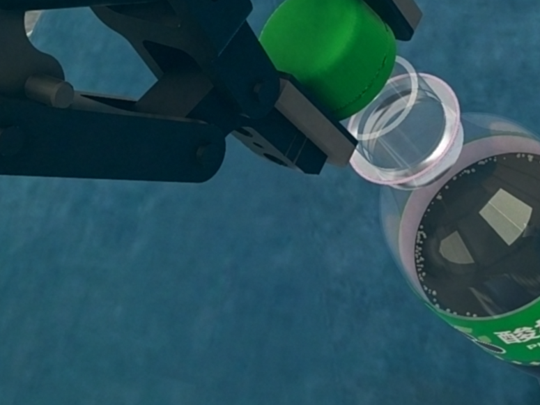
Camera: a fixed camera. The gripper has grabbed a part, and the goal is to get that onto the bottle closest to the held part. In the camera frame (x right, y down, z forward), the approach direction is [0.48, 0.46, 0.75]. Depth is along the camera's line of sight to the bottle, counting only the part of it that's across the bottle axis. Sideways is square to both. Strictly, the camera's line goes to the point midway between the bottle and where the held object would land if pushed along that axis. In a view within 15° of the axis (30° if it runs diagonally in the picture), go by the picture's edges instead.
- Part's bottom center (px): (342, 69)
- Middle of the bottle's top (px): (372, 96)
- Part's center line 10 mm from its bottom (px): (320, 47)
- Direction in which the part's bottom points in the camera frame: [0.54, 0.46, 0.70]
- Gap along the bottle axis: 12.3 mm
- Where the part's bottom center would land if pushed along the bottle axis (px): (365, 94)
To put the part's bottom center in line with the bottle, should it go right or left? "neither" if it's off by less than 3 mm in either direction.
neither
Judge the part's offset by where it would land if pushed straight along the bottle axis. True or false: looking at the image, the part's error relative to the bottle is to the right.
False
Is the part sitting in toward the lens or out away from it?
out
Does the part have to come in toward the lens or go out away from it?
in
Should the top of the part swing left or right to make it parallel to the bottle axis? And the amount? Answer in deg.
2.7° right
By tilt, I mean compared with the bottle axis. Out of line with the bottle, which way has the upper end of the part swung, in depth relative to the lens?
Away from the lens
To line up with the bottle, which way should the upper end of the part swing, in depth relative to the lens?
Toward the lens
